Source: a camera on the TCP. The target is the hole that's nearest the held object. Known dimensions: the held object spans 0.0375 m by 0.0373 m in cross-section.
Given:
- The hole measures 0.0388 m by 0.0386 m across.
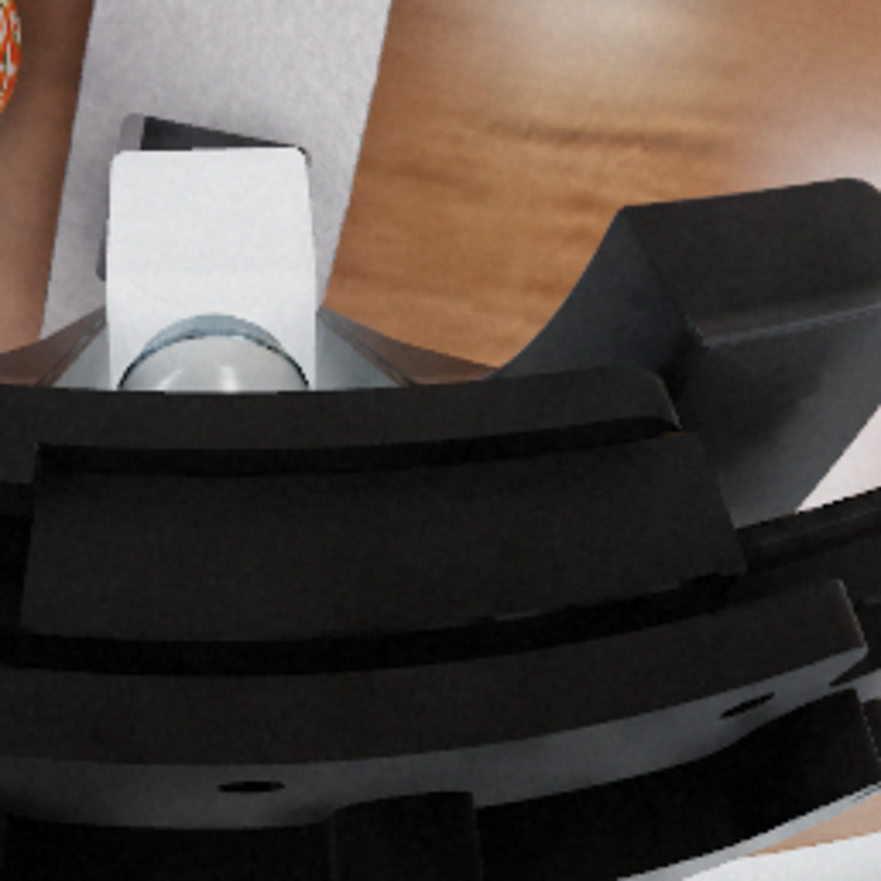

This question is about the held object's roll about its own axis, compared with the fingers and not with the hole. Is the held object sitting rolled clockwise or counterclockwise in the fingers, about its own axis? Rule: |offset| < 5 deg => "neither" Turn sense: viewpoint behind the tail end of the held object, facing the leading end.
neither
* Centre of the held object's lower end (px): (210,235)
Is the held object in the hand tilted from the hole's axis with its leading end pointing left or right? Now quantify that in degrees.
7 deg left
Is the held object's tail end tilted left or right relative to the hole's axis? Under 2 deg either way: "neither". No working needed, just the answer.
Right
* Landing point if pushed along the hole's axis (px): (212,228)
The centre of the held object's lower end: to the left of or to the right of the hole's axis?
Right
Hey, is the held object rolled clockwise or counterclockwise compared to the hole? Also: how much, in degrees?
12 deg counterclockwise
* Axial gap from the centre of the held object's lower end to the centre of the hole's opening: 3.5 mm
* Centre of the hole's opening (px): (200,219)
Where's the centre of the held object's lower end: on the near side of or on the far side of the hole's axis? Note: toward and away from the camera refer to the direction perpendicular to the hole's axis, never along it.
Far side
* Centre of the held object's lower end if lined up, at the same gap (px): (198,224)
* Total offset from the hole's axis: 3.1 mm
